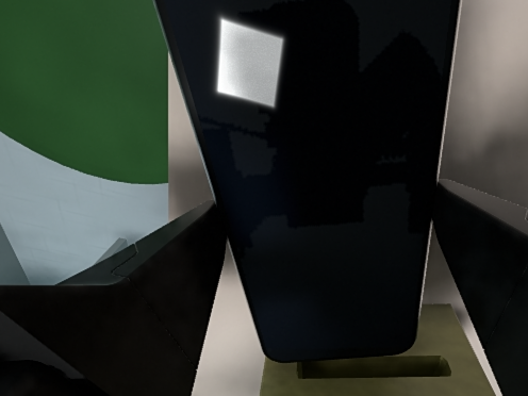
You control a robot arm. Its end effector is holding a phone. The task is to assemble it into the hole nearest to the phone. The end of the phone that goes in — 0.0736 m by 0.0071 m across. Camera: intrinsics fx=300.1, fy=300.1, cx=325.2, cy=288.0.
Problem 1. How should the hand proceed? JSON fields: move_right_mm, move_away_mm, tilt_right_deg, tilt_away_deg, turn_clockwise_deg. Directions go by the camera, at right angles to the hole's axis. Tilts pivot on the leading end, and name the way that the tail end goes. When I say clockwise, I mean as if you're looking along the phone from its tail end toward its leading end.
{"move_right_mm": 17.6, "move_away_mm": 3.8, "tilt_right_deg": 6, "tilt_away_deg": -3, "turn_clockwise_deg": 0}
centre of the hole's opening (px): (373, 366)
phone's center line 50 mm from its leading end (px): (332, 271)
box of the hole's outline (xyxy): [295, 355, 453, 378]
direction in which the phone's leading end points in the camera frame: [0.08, 0.80, 0.59]
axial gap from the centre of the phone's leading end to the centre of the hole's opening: 9.8 mm
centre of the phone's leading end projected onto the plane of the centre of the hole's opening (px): (338, 367)
